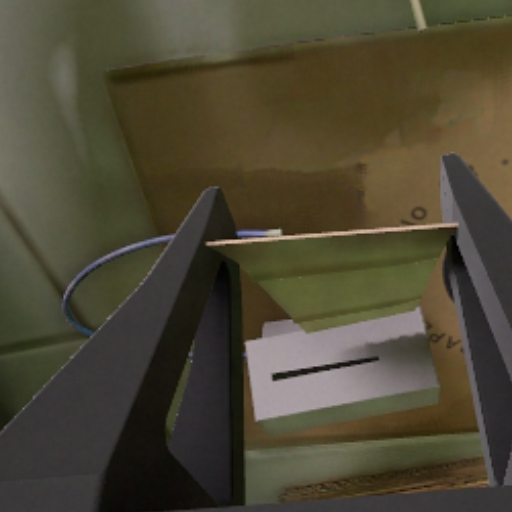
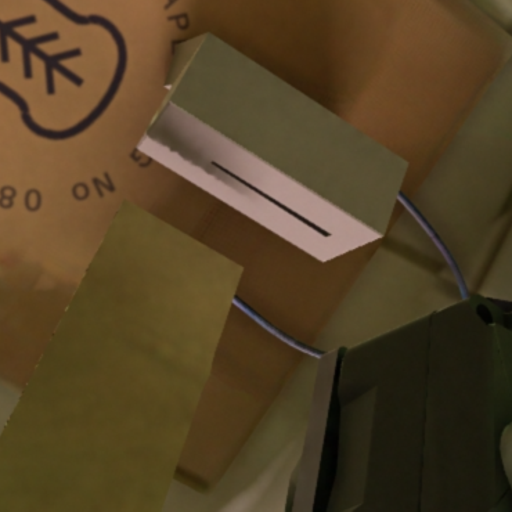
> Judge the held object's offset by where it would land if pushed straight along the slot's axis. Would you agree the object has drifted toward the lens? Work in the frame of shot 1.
No
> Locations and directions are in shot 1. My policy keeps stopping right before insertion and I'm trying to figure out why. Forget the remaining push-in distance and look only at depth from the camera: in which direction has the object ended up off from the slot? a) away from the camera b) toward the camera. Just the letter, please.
a
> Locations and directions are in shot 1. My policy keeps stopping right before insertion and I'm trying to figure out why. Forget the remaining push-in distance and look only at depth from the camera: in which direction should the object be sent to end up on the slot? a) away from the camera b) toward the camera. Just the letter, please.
b
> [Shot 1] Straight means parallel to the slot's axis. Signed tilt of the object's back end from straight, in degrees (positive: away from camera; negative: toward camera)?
-15°
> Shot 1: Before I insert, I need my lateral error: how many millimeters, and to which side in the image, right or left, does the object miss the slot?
19.9 mm, right
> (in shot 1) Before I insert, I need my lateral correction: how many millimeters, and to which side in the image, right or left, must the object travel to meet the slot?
19.9 mm, left
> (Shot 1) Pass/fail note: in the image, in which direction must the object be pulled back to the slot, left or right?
Left
